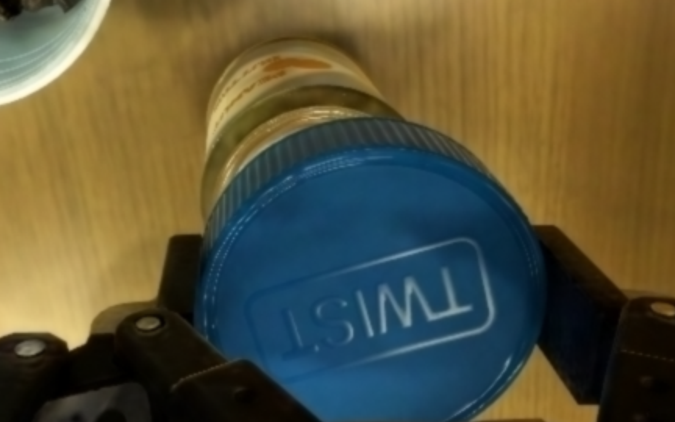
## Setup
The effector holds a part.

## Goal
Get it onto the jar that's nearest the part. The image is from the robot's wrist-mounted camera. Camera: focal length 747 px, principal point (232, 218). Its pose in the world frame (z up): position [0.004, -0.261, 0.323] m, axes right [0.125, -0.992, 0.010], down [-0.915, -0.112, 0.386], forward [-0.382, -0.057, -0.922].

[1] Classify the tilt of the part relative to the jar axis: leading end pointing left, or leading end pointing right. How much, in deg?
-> Right, 1°
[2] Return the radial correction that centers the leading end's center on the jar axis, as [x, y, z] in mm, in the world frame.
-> [-10.8, -0.6, 0.0]
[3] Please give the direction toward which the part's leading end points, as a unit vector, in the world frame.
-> [0.00, -0.02, -1.00]
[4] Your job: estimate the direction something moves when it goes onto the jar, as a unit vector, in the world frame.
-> [0.00, 0.00, -1.00]
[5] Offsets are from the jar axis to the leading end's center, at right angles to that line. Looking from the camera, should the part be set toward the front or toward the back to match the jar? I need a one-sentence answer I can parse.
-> It should be set toward the back.
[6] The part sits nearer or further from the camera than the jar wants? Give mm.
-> Nearer, 9.9 mm.
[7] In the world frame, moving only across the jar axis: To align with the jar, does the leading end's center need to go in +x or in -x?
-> -x
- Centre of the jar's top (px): (325, 229)
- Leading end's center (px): (357, 271)
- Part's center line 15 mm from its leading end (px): (367, 303)
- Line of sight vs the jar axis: 25°
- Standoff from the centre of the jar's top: 48.9 mm
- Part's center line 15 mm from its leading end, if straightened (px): (368, 303)
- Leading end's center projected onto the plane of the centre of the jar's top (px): (329, 194)
